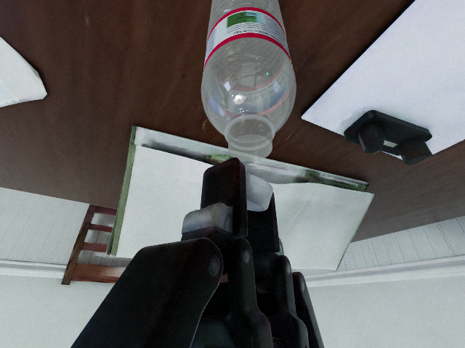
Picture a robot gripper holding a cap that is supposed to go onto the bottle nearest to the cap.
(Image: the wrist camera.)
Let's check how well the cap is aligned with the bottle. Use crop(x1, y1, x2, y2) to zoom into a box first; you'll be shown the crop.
crop(200, 90, 320, 210)
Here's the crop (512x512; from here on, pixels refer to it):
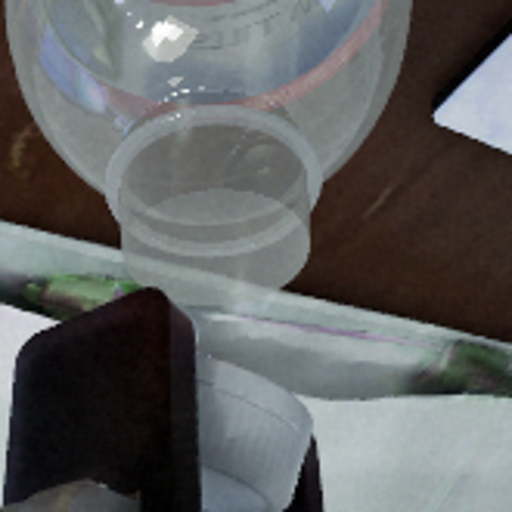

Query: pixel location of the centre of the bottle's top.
(215, 252)

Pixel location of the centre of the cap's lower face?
(202, 395)

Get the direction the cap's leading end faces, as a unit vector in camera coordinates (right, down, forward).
[0.30, -0.89, 0.34]

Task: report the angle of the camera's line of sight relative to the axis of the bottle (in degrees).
52°

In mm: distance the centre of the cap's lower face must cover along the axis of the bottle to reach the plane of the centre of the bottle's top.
17.4 mm

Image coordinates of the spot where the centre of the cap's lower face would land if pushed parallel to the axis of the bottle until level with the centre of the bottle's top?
(199, 286)

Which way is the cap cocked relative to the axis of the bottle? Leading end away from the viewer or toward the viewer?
Toward

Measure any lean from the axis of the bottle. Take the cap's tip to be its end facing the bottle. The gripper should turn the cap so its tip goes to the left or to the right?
So the tip goes to the left.

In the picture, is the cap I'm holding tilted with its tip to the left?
No

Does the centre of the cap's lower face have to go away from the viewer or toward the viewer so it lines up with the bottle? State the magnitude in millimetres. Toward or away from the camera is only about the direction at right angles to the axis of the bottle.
Toward, 7.3 mm

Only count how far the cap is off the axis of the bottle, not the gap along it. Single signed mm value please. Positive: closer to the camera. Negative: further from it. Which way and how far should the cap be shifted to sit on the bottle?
7.3
